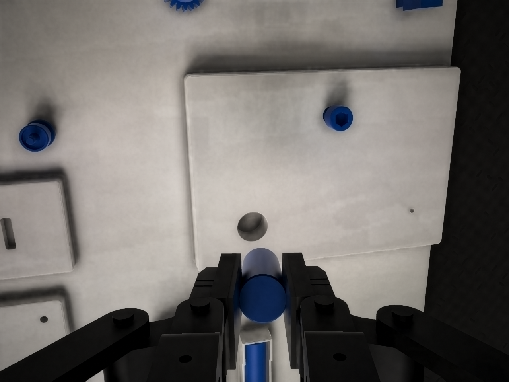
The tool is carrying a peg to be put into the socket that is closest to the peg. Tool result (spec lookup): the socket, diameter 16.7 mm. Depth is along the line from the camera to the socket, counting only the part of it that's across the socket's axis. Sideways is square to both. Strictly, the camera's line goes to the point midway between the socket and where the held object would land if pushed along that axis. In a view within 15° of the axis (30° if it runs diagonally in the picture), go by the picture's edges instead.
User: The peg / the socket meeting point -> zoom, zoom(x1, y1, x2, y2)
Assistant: zoom(140, 112, 410, 382)
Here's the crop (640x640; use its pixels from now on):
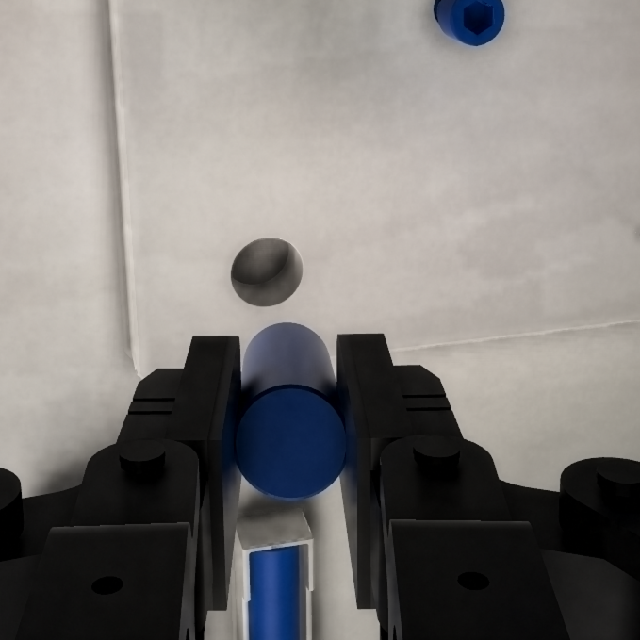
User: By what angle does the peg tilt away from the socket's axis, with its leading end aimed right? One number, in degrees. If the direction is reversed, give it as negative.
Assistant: 5
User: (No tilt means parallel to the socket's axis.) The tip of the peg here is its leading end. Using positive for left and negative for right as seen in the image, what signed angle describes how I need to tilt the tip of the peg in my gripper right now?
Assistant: 5°
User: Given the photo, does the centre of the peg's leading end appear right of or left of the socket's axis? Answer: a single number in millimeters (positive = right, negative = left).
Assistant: -5.8
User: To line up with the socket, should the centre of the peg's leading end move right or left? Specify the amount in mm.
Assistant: right, 5.8 mm
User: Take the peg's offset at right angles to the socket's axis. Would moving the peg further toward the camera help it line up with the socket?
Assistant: No
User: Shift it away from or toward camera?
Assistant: Away
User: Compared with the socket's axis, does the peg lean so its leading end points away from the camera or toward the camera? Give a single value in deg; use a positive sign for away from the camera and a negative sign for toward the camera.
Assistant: 19
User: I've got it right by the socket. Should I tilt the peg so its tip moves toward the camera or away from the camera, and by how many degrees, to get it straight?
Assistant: Tip toward the camera, 19°
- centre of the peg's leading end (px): x=286, y=365
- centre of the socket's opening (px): x=267, y=272
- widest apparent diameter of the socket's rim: 73 px
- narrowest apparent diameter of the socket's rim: 66 px
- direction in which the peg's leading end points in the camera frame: [0.00, -0.04, 1.00]
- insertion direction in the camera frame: [-0.22, -0.29, 0.93]
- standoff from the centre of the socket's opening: 54.5 mm
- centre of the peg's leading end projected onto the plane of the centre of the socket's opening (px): x=230, y=259
